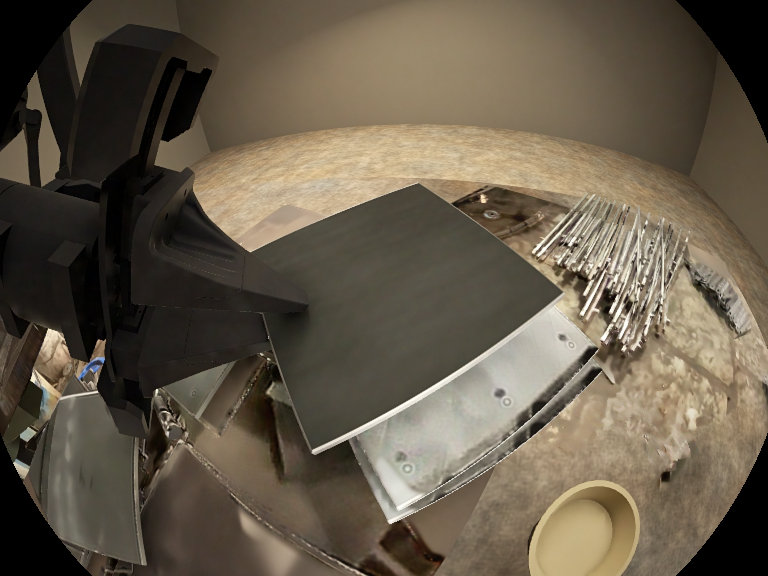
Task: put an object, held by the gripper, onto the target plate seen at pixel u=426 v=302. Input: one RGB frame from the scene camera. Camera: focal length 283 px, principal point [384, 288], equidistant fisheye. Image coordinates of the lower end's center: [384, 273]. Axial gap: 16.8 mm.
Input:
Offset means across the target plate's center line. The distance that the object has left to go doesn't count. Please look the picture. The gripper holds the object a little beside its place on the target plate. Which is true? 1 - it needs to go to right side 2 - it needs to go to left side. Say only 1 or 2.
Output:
1
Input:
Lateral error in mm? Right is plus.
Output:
-21 mm
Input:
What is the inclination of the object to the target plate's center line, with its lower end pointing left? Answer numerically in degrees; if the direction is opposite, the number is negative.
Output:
-3
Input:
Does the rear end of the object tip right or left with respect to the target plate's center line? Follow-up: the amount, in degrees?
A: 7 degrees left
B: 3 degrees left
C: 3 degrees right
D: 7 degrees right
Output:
B
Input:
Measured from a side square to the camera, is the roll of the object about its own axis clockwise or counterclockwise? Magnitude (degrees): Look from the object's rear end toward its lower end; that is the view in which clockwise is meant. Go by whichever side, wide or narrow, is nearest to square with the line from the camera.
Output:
Counterclockwise, 22 degrees
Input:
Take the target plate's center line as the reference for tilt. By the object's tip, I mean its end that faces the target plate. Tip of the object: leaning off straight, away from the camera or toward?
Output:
Away
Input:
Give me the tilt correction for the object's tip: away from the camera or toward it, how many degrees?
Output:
Toward the camera, 3°
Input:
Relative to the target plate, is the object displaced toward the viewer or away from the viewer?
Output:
Away from the viewer
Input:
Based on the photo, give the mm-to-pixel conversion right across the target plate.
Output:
1.9
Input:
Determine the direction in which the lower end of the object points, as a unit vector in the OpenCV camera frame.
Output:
[0.11, 0.66, 0.74]
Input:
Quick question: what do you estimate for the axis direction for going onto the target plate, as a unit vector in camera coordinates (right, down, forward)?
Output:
[0.06, 0.70, 0.71]
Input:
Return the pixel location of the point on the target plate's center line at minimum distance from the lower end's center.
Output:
[428, 278]
